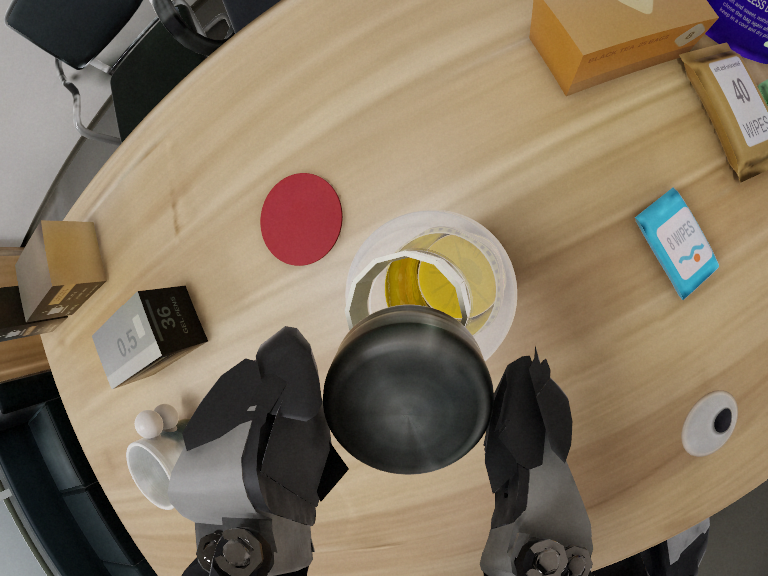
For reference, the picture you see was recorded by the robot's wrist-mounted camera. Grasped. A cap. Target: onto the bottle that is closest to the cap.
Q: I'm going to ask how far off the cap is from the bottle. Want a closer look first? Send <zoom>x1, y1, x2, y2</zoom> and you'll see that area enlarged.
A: <zoom>290, 220, 620, 550</zoom>
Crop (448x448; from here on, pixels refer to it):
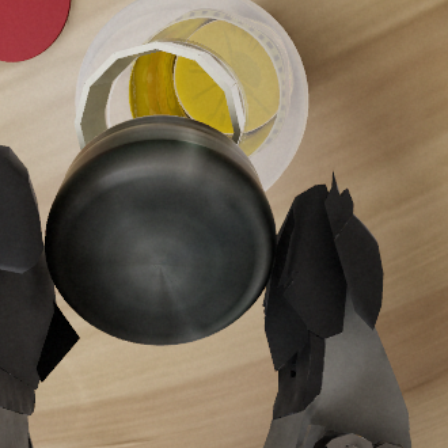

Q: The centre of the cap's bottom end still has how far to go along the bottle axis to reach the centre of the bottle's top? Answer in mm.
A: 5.7 mm

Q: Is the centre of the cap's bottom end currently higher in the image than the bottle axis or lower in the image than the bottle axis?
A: Lower

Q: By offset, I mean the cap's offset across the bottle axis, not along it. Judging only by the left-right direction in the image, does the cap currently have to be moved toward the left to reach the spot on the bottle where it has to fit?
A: Yes

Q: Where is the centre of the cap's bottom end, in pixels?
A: [161, 213]

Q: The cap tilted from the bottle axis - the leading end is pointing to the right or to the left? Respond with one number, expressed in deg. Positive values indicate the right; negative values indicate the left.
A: -11.8

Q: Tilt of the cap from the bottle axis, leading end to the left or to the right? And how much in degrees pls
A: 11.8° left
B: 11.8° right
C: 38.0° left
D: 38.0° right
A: A

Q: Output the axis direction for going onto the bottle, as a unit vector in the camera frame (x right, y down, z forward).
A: [0.28, -0.08, 0.96]

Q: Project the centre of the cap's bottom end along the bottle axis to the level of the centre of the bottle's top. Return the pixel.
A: [167, 204]

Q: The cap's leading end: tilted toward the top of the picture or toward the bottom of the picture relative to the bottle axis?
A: Up

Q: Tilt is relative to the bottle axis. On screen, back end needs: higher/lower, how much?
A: Higher, 7.5°

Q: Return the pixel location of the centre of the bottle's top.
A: [154, 128]

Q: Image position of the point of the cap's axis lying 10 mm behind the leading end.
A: [160, 236]

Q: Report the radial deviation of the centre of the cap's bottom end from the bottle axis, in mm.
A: 16.6
